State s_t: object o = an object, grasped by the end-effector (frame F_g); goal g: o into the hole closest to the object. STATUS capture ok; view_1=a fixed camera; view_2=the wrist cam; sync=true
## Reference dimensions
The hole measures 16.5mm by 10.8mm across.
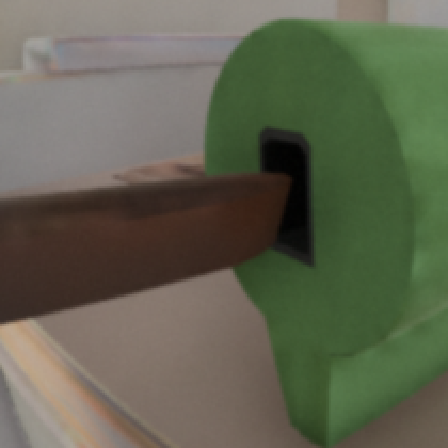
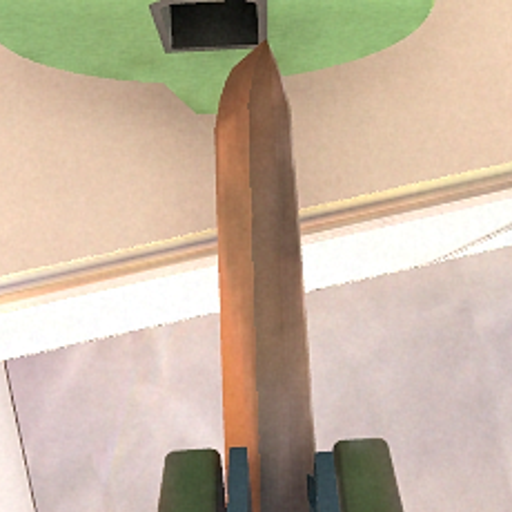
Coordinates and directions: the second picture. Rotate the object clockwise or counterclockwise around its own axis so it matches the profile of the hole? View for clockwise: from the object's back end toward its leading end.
counterclockwise

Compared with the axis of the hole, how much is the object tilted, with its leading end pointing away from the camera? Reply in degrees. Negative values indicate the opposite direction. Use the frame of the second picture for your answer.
2.3

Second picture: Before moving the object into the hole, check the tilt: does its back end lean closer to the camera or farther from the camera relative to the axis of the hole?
closer
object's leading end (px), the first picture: (284, 208)
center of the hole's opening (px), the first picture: (284, 194)
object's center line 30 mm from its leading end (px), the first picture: (77, 247)
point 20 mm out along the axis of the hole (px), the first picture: (164, 222)
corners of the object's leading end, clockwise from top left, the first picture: (291, 169), (297, 175), (278, 245), (272, 238)
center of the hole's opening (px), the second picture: (212, 25)
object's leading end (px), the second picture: (249, 53)
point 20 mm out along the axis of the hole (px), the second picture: (222, 197)
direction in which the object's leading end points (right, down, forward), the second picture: [-0.05, -1.00, 0.02]
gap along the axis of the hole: 3.2 mm
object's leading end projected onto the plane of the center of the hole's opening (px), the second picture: (247, 25)
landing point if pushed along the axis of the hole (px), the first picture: (301, 204)
